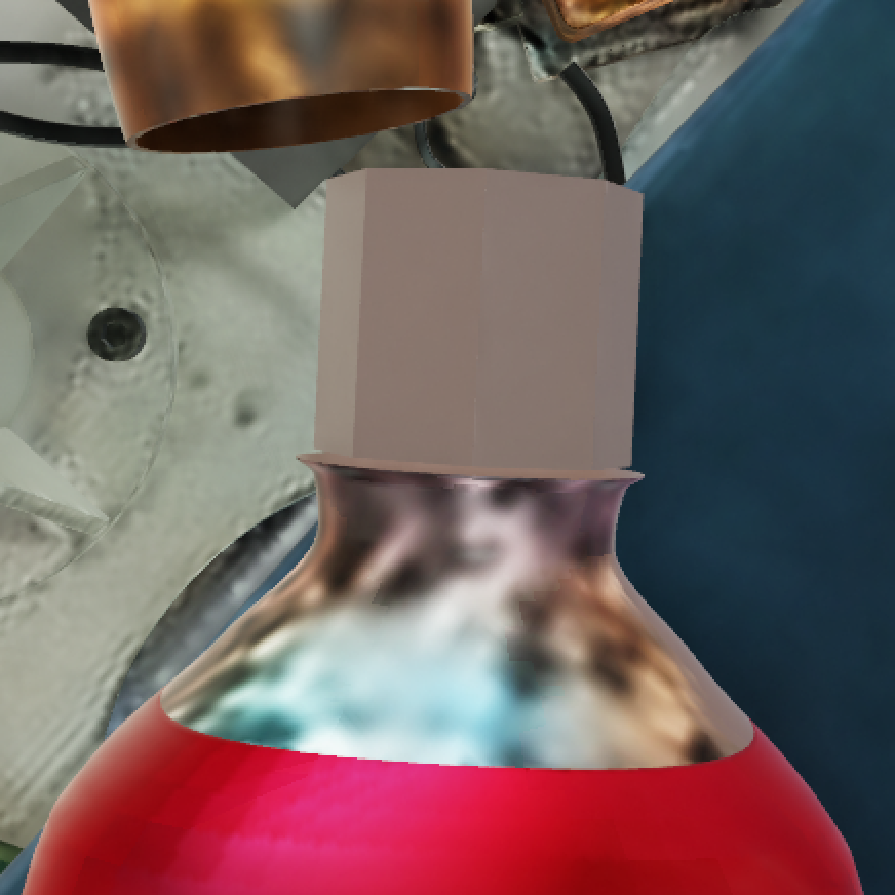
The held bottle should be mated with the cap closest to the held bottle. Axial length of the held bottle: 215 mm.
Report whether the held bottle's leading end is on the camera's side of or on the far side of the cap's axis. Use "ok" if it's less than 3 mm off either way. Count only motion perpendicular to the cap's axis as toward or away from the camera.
ok
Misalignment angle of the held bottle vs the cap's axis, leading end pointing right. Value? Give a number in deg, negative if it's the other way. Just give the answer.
11
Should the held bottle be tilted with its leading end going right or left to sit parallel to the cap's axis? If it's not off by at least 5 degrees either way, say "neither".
left
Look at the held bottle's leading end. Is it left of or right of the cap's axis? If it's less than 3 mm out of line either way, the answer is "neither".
right
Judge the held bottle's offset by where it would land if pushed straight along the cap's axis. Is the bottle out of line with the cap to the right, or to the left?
right
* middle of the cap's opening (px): (300, 122)
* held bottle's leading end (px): (485, 185)
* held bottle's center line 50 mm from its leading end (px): (450, 820)
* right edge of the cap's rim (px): (464, 100)
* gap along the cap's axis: 0.0070 m
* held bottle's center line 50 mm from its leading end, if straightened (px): (574, 814)
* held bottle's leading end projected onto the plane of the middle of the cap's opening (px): (472, 97)
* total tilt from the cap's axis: 11 degrees
